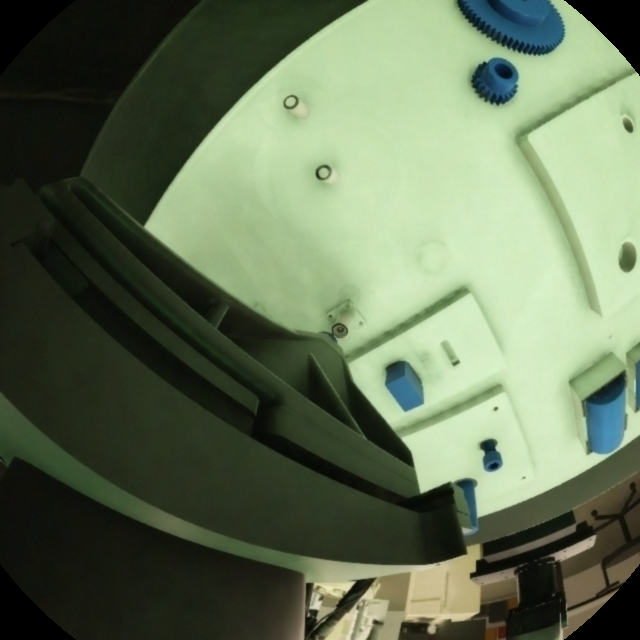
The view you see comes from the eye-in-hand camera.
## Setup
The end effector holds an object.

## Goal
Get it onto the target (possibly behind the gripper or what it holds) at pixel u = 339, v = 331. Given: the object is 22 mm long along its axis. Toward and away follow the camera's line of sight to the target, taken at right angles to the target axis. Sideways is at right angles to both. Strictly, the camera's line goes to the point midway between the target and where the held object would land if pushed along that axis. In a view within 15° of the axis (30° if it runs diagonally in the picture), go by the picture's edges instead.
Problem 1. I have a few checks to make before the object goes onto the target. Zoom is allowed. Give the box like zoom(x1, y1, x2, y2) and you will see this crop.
zoom(270, 290, 370, 390)
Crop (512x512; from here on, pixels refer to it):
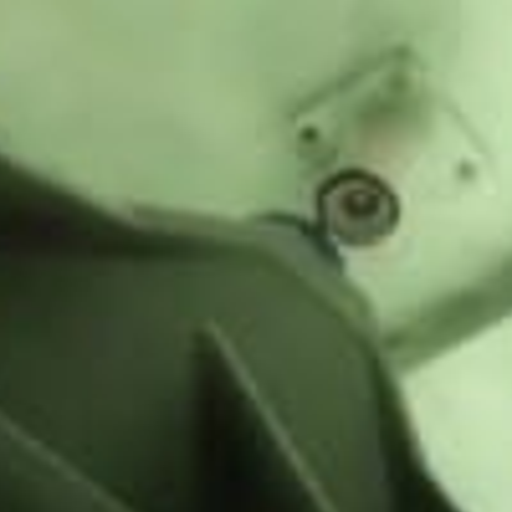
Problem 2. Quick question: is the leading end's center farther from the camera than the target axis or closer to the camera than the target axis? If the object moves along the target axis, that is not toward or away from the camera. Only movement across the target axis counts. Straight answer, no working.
Farther
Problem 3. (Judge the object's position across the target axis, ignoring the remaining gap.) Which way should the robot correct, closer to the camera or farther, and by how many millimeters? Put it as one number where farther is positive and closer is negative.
-9.5 mm
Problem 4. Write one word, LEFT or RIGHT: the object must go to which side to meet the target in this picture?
RIGHT
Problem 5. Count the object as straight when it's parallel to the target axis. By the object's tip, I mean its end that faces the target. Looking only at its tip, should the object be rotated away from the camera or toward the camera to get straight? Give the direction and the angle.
Toward the camera, 7°
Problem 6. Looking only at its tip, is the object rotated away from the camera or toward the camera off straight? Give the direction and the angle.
Away from the camera, 7°
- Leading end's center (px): (278,277)
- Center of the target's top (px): (357,210)
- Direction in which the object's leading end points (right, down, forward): [0.24, -0.28, 0.93]
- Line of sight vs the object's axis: 25 deg
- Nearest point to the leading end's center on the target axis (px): (351,222)
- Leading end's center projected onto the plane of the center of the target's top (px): (285,266)
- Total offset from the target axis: 10.2 mm
